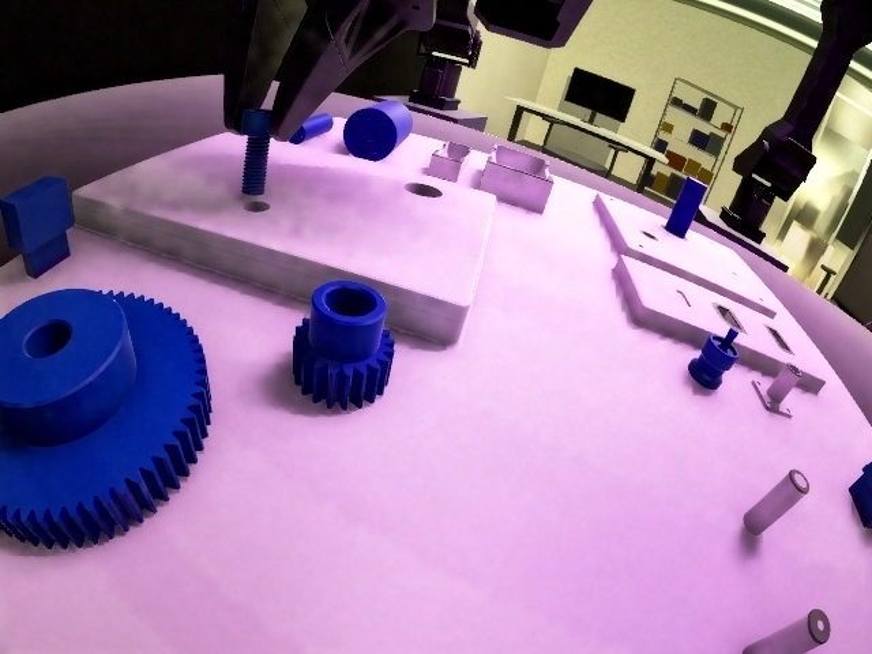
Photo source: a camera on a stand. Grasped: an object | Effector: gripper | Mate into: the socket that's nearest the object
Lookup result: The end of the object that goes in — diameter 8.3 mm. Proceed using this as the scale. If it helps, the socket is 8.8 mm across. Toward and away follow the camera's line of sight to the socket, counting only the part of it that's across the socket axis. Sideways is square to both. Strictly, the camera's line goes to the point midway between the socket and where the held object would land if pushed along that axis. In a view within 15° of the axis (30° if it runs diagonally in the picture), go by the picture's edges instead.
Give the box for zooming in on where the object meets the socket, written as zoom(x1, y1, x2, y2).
zoom(160, 100, 310, 250)
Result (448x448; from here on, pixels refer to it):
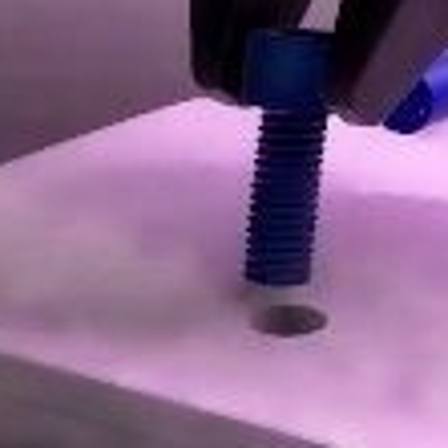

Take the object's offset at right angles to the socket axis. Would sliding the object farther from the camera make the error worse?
Yes

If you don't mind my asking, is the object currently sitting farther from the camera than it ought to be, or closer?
farther

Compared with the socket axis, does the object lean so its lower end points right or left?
Left

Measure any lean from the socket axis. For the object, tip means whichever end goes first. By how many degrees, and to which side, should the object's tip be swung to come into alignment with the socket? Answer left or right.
2 degrees, right

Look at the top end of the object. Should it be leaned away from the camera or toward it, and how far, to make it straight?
Toward the camera, 4 degrees

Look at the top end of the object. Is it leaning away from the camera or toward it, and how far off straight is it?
Away from the camera, 4 degrees

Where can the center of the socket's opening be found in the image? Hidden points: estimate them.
(286, 319)

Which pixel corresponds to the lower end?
(277, 278)

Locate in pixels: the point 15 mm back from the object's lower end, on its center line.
(291, 151)

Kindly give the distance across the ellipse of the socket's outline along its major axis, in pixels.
79

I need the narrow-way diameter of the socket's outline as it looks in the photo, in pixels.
31

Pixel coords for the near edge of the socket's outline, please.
(286, 335)

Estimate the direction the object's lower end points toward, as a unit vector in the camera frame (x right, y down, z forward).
[-0.24, 0.83, 0.51]

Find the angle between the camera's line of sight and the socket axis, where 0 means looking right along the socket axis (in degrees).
68

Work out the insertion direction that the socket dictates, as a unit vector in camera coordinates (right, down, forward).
[-0.23, 0.79, 0.57]

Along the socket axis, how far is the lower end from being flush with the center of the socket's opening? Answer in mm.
1.6 mm

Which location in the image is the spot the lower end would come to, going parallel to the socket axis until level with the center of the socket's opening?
(276, 291)
